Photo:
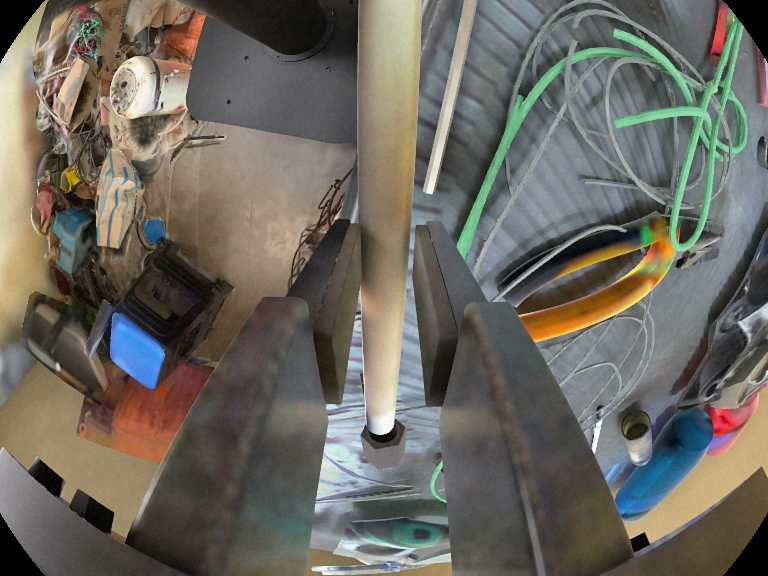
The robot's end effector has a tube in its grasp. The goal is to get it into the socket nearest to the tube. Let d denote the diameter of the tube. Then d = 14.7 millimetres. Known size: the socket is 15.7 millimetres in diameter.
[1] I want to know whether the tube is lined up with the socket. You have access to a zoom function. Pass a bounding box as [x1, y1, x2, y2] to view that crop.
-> [300, 330, 440, 470]
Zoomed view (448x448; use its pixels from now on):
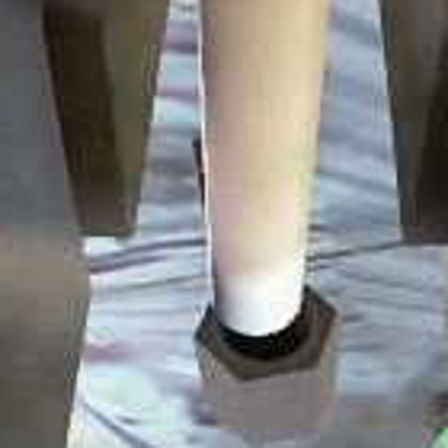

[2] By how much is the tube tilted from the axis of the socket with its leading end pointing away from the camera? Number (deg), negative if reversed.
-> 6

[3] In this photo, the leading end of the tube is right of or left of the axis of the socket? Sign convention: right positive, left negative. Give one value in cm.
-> -0.1

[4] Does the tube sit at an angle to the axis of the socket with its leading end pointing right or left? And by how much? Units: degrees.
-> 3 deg left

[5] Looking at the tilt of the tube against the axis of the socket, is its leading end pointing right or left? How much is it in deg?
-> 3 deg left

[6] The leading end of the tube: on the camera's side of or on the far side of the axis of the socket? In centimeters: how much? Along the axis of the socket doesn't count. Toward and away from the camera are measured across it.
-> 0.2 cm to the camera's side

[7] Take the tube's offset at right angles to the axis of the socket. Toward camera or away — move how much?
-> 2 mm away from the camera.

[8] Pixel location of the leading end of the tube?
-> (256, 298)

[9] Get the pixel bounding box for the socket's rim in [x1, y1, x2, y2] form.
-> [220, 288, 310, 360]

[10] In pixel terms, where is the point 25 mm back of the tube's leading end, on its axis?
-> (257, 217)

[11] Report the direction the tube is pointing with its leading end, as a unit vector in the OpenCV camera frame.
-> [-0.02, 0.81, 0.59]

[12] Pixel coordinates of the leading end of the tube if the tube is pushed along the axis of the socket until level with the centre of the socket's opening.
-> (259, 334)
